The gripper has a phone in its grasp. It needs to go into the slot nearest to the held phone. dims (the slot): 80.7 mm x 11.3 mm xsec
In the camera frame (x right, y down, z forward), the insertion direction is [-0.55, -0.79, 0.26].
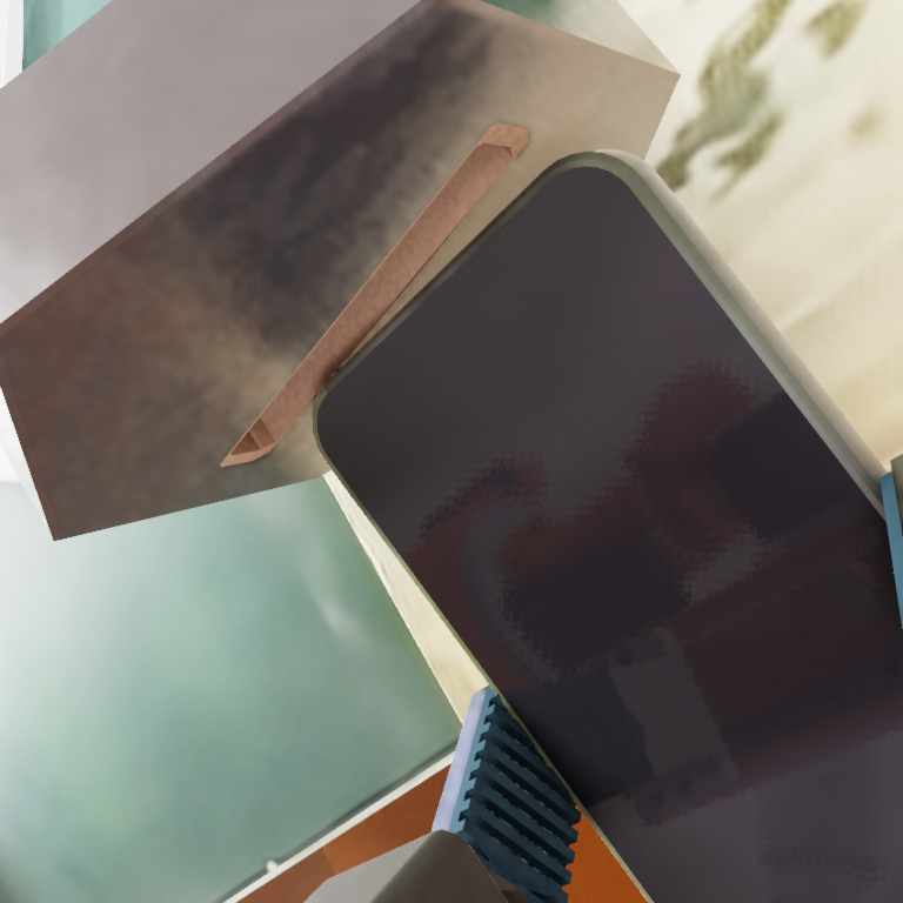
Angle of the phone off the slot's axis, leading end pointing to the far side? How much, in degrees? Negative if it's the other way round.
-12
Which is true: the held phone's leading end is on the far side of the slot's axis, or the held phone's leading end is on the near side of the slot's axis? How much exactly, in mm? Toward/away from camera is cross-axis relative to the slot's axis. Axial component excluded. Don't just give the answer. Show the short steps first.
Leading end at [435, 282], slot at [360, 317]
Gap along the axis ≈ 5.8 mm
Pushed straight in, it lands at [417, 257]
Its miss has a component of 15.5 px to the near side
Scale that way ≈ 2.44 px/mm
Offset = 15.5 / 2.44 = 6.4 mm
=> near side, 6.4 mm
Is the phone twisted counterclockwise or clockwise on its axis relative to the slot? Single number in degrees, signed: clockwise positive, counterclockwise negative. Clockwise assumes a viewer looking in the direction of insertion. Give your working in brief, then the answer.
Across its leading end, its midline runs from [321, 393] to [580, 143]
Matched to the slot, that would run from [319, 394] to [581, 143]
So it's rolled about 1° counterclockwise
=> -1
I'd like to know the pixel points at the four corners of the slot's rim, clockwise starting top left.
[480, 142], [520, 149], [270, 447], [228, 456]
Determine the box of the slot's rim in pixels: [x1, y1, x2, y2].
[228, 142, 520, 456]
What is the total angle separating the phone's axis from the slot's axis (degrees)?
12 degrees
